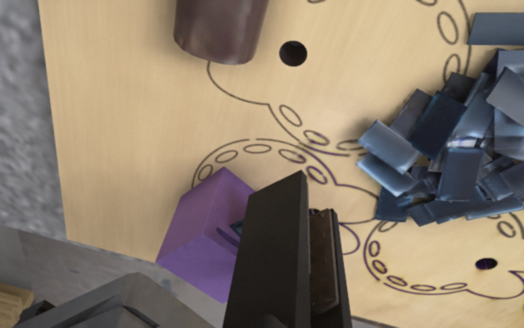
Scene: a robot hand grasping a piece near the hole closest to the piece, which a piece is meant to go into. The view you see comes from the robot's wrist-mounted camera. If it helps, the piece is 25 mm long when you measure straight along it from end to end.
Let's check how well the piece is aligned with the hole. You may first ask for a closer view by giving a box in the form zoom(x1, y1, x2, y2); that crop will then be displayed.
zoom(190, 190, 290, 290)
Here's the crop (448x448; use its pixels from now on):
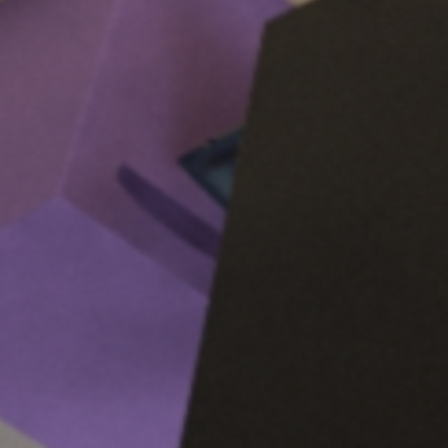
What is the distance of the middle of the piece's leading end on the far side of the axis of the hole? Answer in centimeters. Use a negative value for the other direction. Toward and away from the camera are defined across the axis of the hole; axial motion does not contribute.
0.5
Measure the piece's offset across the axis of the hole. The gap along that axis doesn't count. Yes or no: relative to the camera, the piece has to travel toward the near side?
Yes
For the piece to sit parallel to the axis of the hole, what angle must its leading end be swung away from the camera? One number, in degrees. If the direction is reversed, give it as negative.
13
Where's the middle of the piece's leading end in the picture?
(227, 208)
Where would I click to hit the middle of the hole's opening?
(185, 225)
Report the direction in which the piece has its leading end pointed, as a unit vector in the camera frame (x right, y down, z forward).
[-0.80, 0.48, 0.35]
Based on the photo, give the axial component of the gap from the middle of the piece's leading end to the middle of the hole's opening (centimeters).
0.1
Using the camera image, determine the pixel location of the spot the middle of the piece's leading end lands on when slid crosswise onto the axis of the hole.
(194, 220)
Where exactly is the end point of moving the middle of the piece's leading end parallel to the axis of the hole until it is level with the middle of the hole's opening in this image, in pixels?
(219, 212)
